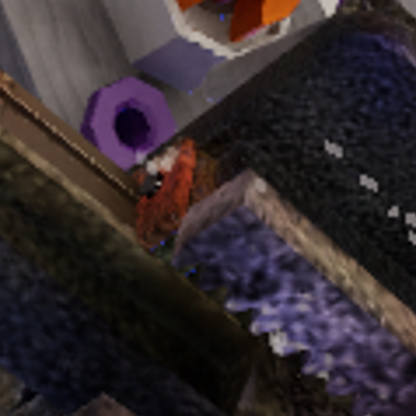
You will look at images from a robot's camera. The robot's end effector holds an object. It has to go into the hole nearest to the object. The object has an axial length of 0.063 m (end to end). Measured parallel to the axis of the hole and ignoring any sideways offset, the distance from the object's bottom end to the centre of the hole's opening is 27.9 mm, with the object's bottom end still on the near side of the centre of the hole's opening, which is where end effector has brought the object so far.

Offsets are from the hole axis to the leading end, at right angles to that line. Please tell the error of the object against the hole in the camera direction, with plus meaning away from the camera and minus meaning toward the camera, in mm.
-2 mm
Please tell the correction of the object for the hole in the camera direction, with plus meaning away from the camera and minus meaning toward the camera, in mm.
+2 mm
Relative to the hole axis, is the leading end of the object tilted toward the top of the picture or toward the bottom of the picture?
Up
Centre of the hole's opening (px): [135, 125]
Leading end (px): [209, 89]
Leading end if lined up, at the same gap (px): [217, 80]
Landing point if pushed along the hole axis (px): [127, 134]
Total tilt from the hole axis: 4 deg
